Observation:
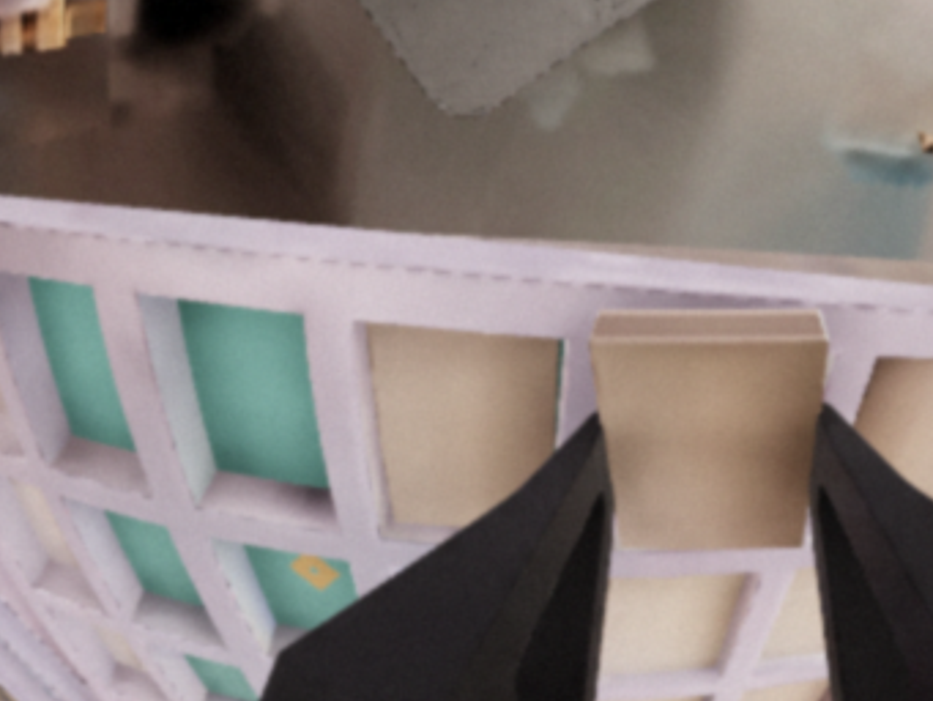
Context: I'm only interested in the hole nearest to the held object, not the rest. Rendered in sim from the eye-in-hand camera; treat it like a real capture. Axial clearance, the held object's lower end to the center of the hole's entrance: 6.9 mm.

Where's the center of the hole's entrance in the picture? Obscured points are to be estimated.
(717, 463)
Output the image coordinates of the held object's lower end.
(710, 426)
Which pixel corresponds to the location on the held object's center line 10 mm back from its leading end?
(710, 463)
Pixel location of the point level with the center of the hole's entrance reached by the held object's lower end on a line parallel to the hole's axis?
(702, 406)
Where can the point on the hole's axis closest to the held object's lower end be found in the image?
(724, 484)
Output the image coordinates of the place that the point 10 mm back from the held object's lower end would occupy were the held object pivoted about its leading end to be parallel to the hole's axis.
(722, 459)
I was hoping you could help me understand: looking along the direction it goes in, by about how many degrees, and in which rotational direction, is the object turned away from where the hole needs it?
12° counterclockwise
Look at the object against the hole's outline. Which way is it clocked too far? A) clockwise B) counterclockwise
B
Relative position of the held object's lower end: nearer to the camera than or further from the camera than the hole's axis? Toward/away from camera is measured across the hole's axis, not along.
nearer
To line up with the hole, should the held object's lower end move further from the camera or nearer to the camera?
further
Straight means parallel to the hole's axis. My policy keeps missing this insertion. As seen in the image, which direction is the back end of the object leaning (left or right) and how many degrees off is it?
Left, 13 degrees
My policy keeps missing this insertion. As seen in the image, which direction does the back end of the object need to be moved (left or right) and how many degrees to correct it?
Right, 13 degrees
